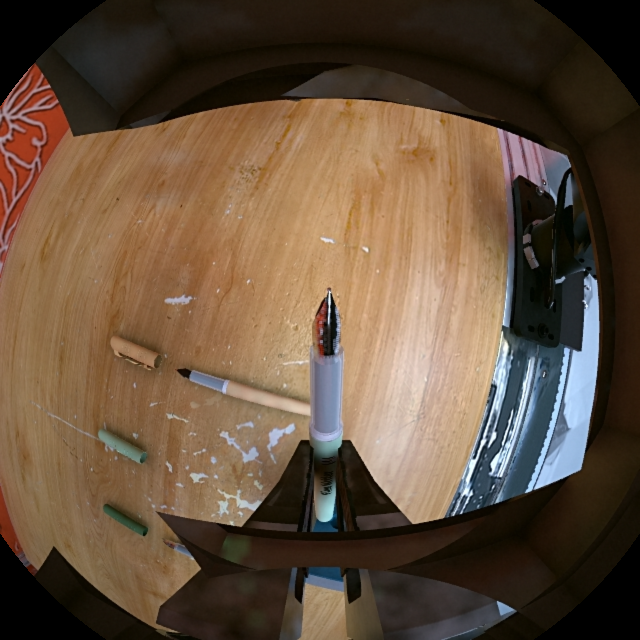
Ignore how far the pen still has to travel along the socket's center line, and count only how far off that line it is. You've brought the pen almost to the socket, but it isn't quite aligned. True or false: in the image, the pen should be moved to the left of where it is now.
False
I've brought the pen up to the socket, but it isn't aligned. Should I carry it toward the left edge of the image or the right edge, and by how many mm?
The right edge, 9 mm
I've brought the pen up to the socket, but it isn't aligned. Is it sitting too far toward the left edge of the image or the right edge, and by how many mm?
The left edge, 9 mm
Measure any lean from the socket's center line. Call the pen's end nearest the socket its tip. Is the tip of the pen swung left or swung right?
It's swung right.
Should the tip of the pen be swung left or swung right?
It should be swung left.
